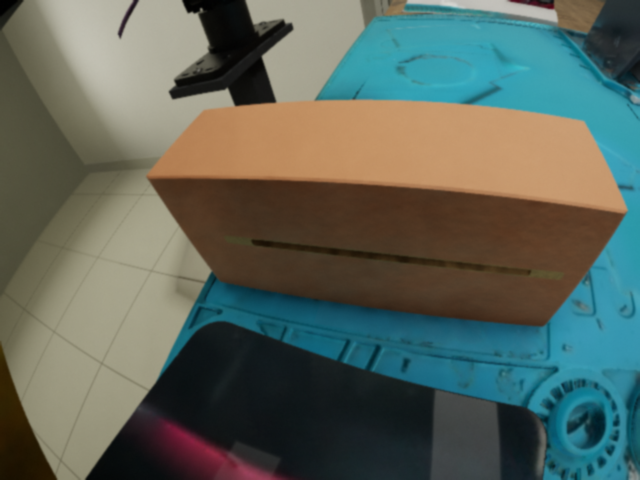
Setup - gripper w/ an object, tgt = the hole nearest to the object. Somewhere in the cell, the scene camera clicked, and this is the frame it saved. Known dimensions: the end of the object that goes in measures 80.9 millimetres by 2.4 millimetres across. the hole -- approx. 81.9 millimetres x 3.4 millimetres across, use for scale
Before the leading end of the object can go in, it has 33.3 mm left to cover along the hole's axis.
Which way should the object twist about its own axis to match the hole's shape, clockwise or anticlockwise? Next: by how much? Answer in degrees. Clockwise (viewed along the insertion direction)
1° anticlockwise

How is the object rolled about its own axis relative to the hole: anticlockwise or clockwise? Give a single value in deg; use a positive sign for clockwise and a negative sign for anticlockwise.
+1
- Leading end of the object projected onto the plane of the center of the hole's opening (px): (391, 242)

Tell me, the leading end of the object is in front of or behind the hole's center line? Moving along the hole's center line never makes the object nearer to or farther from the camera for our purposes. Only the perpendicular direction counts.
In front

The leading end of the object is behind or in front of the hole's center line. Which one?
In front
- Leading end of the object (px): (364, 369)

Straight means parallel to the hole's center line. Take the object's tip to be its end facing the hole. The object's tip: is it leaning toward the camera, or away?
away
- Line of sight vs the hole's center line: 55°
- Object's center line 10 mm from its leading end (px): (346, 411)
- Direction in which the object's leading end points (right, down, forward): [0.40, -0.61, 0.69]
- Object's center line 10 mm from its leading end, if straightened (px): (353, 415)
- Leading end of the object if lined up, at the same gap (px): (358, 376)
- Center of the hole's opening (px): (384, 257)

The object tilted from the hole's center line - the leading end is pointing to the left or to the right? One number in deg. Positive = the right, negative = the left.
+8

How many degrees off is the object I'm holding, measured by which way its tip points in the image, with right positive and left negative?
8°
